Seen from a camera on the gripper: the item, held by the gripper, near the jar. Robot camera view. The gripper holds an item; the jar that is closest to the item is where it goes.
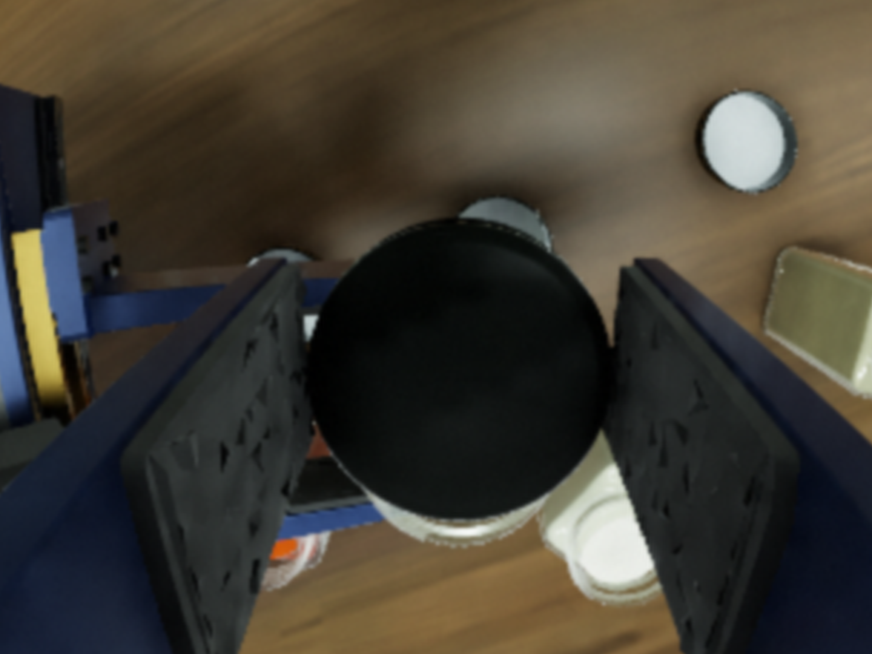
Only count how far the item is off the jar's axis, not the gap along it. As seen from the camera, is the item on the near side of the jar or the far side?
near
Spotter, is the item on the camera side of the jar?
Yes
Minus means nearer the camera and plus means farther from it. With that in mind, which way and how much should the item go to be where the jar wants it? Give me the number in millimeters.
+24 mm
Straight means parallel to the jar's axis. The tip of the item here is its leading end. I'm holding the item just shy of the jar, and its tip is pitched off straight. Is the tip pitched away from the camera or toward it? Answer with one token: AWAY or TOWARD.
AWAY
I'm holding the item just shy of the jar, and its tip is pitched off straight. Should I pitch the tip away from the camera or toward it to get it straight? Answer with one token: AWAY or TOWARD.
TOWARD
